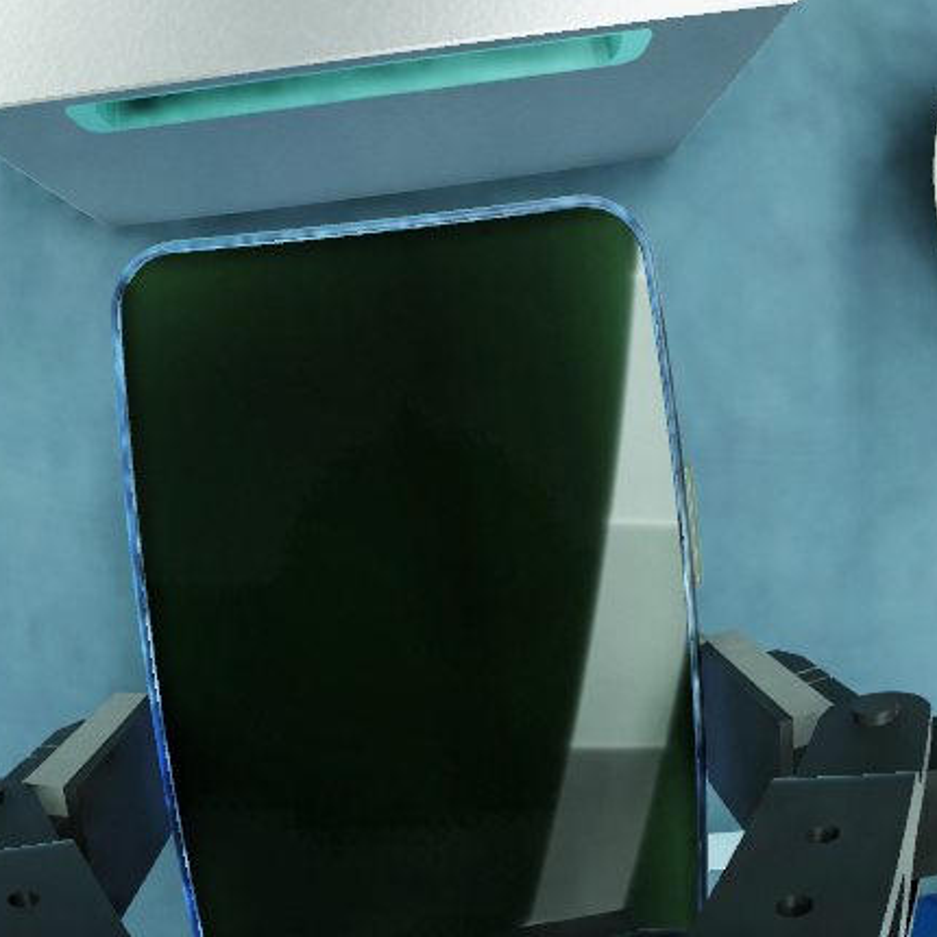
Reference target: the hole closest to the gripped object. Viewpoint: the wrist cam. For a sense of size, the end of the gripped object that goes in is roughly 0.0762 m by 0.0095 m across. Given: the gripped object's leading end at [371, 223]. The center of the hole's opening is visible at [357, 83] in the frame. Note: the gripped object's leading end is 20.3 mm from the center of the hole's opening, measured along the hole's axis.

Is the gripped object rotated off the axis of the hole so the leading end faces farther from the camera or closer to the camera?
closer
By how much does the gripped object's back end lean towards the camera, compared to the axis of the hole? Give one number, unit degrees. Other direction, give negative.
-2
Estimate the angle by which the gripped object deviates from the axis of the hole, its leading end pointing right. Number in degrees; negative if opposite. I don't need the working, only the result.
0
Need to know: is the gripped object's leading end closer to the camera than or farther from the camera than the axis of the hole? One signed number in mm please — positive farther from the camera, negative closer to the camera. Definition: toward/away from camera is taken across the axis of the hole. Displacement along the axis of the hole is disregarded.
2.0
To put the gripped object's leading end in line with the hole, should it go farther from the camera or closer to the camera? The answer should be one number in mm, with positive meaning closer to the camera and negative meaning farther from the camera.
2.0
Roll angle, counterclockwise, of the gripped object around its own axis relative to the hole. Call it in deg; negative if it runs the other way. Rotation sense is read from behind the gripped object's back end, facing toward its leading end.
-1
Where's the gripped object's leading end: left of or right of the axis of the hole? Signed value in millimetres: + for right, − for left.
-0.4
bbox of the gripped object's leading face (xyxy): [134, 185, 609, 251]
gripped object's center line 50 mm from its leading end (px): [410, 578]
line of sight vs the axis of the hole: 68°
